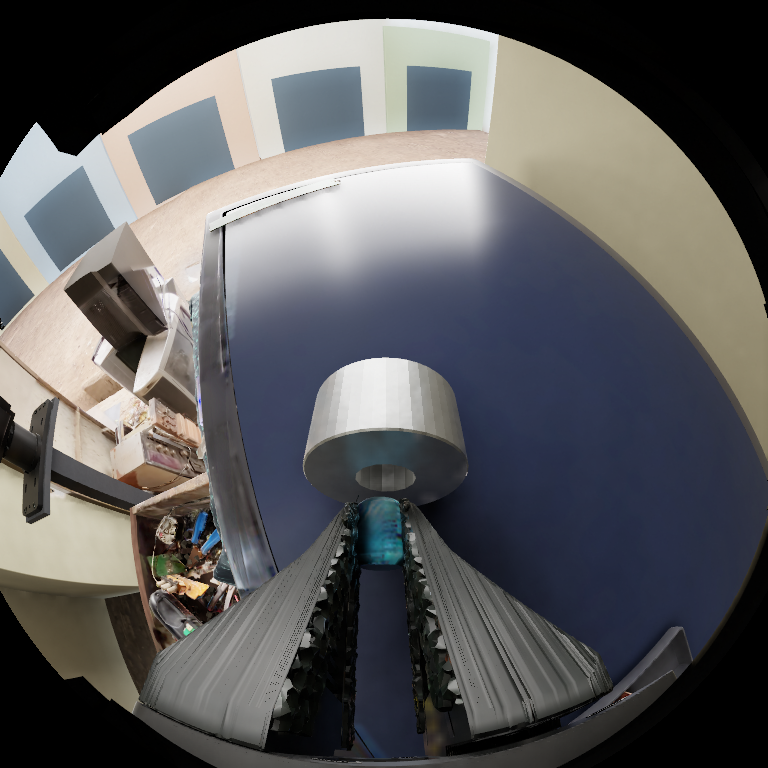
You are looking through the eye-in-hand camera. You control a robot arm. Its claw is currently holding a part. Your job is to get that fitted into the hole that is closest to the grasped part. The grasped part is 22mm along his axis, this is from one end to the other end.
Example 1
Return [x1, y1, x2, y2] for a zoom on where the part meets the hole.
[260, 420, 440, 600]
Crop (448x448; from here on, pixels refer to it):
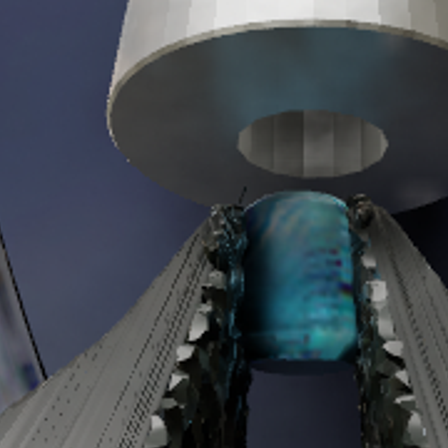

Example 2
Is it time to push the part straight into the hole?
No. Shift the part 1.6 mm right and 1.9 mm to the near side. Then slide it straight in.

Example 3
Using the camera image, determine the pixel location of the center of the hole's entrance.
(312, 146)

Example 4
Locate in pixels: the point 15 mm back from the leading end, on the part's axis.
(299, 314)

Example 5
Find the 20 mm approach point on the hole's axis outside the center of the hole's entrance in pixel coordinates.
(311, 283)

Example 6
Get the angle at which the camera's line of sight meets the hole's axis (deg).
62.2°

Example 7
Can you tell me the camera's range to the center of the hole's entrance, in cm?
10.5 cm

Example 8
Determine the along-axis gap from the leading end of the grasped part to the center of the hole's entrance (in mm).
8.8 mm

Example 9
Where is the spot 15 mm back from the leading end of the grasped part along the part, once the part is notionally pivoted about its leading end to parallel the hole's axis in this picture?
(298, 314)

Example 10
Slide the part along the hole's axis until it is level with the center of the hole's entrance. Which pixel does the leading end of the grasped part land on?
(300, 152)
